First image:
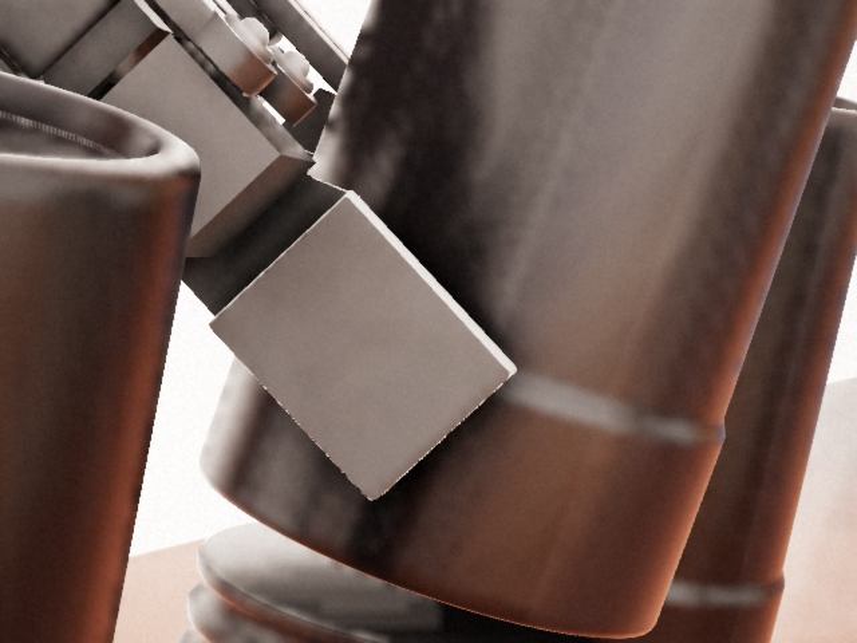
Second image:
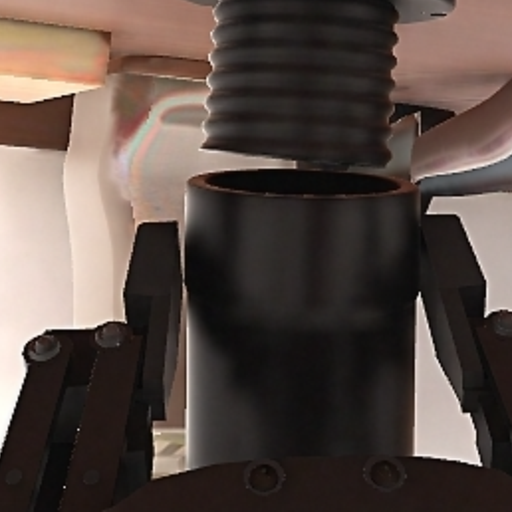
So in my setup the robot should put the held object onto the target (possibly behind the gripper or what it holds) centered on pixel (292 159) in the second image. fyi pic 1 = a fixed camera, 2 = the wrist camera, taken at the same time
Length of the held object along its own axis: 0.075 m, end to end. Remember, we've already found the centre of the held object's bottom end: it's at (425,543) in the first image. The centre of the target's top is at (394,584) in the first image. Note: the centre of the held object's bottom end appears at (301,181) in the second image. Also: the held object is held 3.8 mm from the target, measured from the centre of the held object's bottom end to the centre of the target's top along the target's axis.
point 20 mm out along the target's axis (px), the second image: (284,272)
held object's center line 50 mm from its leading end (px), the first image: (617,10)

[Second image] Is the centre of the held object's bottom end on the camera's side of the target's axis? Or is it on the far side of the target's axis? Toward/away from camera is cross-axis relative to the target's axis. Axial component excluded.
far side
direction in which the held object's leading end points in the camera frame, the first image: [-0.33, 0.94, 0.12]
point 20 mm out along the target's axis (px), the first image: (443,368)

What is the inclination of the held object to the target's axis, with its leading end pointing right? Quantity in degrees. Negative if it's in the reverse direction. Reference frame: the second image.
-4

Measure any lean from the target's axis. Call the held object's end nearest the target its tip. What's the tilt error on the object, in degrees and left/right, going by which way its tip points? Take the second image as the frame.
4° left
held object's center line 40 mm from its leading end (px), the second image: (299,406)
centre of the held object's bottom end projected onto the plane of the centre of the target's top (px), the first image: (416,583)

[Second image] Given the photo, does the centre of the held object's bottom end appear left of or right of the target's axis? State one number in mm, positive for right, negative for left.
+2.0

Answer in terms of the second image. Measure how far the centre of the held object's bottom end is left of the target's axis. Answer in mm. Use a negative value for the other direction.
-2.0
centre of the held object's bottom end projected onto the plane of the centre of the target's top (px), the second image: (303,160)

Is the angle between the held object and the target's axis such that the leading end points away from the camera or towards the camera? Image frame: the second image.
towards

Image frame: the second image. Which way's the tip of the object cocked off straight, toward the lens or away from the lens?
Toward
